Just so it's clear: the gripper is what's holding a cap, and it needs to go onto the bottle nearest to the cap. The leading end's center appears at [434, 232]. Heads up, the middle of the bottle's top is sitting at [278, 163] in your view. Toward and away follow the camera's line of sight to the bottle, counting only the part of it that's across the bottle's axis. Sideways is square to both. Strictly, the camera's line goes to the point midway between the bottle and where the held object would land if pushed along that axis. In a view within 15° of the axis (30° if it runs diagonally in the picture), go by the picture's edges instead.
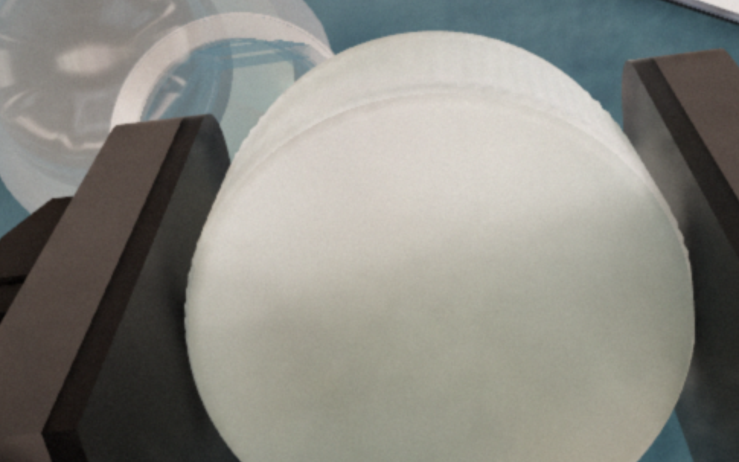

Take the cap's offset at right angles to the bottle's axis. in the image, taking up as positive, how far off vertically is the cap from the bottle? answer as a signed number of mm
+1 mm
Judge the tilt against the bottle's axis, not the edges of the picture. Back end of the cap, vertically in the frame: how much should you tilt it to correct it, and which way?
19°, up
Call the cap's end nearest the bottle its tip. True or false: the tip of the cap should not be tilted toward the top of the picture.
True
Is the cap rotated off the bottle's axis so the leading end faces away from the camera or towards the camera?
Away
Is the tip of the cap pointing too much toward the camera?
No
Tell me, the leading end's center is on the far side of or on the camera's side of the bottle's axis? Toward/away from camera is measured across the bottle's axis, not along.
Far side
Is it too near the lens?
No
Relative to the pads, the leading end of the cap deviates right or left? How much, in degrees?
Left, 1 deg
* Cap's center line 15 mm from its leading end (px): [439, 326]
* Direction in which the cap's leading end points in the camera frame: [-0.01, -0.33, 0.95]
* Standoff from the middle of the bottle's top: 39 mm
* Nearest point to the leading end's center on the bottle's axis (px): [409, 235]
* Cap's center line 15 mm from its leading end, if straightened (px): [526, 280]
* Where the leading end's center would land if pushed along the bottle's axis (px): [297, 161]
